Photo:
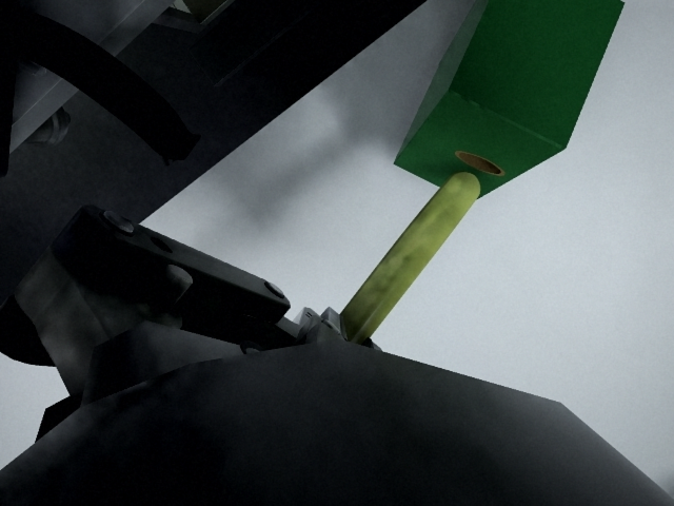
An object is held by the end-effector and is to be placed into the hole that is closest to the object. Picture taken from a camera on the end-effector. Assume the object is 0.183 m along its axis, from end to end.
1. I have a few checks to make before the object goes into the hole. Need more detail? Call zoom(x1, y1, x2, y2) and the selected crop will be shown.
zoom(360, 130, 540, 310)
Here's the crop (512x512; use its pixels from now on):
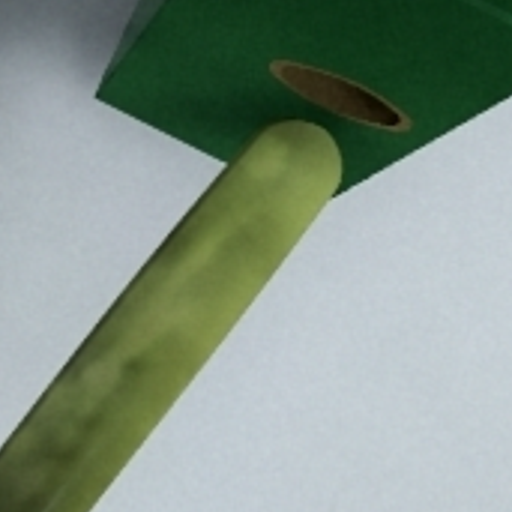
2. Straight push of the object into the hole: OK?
No. Tilt the object's rear end 14 degrees right and 2 degrees toward the camera, pivoting on its leading end. Shift the object 7 mm toward the camera. Then push it straight in.
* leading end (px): (316, 134)
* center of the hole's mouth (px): (339, 96)
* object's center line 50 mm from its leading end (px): (78, 437)
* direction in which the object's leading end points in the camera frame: [0.62, -0.78, 0.07]
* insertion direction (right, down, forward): [0.42, -0.89, 0.15]
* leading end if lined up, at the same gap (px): (331, 116)
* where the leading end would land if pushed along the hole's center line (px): (325, 115)
